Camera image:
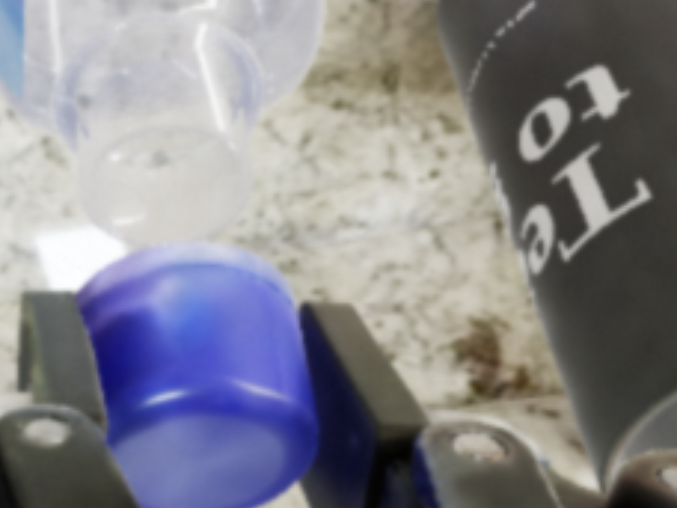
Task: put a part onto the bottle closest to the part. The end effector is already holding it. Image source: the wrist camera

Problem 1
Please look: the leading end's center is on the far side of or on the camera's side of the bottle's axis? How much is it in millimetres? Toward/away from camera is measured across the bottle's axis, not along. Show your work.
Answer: Leading end at (179, 320), bottle at (166, 186)
Gap along the axis ≈ 24.7 mm
Pushed straight on, it lands at (166, 195)
Its miss has a component of 8.4 px away from the camera
Scale that way ≈ 5.06 px/mm
Offset = 8.4 / 5.06 = 1.7 mm
Answer: 1.7 mm to the far side
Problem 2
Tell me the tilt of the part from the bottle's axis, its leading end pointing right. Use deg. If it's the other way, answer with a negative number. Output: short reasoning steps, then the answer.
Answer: Leading end at (179, 320)
20 mm back along its center line: (195, 443)
If it were straight, that would be at (191, 442)
The difference has a component of 4.1 px right
At about 8.2 px/mm, that's 4.1 / 8.2 = 0.5 mm
Its tail end leans asin(0.5 / 20) = 1° that way, so its leading end points left
Answer: -1
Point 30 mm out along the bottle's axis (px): (181, 342)
